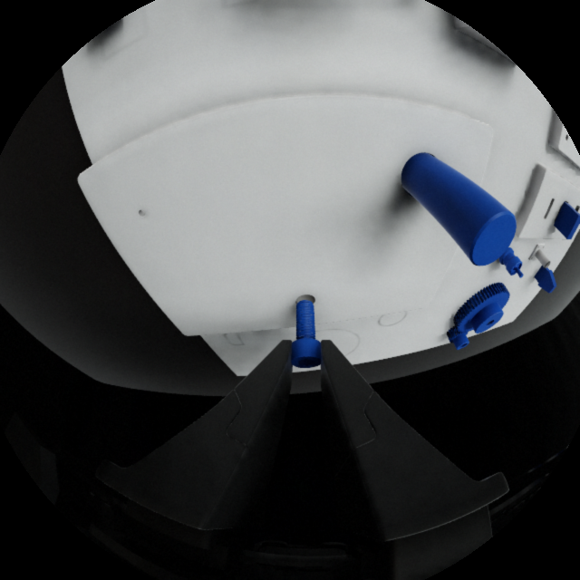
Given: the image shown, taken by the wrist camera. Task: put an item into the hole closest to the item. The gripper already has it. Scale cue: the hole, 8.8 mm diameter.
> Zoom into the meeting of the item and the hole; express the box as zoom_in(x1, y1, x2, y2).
zoom_in(260, 240, 370, 350)
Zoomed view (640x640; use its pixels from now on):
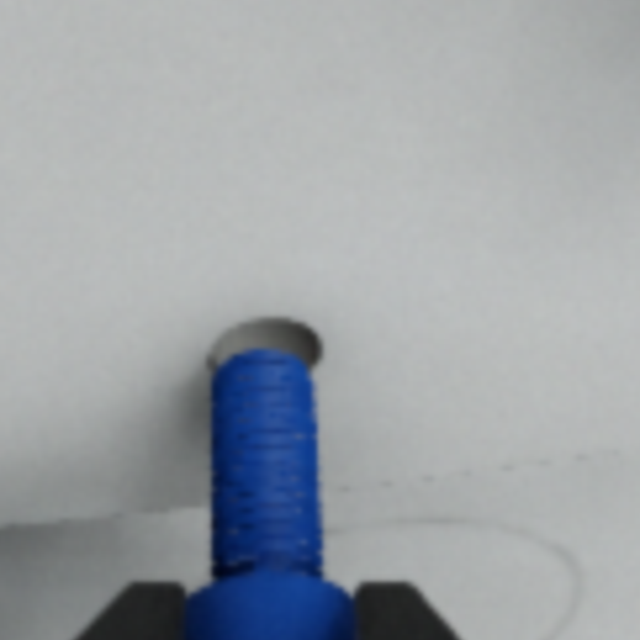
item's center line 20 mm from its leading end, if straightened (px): [291, 606]
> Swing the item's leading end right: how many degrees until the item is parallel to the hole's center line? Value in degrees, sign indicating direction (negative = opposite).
-4.6
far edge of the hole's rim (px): [269, 389]
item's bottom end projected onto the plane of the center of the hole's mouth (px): [259, 356]
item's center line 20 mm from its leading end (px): [268, 607]
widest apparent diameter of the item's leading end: 104 px
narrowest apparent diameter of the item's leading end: 62 px
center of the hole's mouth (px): [265, 355]
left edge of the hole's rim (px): [209, 363]
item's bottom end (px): [262, 381]
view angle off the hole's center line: 52.3°
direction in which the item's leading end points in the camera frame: [0.02, -0.76, 0.65]
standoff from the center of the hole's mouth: 2 mm
